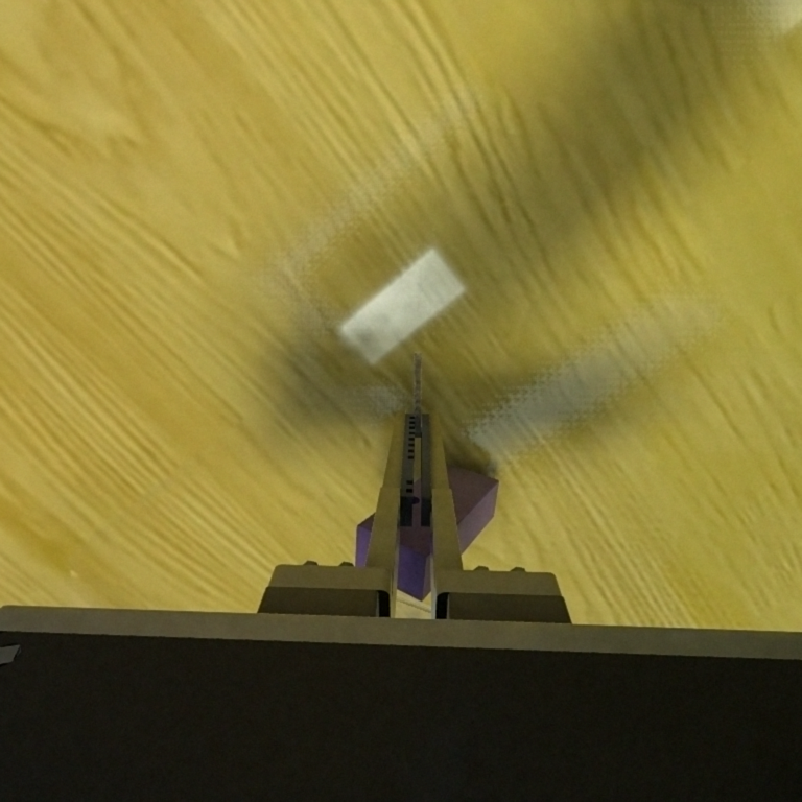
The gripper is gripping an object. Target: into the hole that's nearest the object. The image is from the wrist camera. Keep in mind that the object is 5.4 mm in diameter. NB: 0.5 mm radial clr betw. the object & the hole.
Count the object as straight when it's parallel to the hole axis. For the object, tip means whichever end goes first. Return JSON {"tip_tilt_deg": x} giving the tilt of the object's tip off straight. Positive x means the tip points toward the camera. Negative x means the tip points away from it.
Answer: {"tip_tilt_deg": -7}
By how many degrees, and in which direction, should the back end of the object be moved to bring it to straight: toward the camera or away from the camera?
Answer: 7°, away from the camera
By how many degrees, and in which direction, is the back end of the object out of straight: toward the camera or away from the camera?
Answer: 7°, toward the camera
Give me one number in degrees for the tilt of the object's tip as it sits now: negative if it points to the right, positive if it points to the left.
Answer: -4°
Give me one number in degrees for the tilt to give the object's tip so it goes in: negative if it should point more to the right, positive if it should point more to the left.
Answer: +4°
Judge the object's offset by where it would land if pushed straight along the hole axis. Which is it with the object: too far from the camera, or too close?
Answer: Too far from the camera, 3.5 mm.
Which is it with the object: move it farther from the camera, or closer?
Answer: Move it closer to the camera, 3.5 mm.
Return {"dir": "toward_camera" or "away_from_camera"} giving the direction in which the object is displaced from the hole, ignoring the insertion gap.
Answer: {"dir": "away_from_camera"}
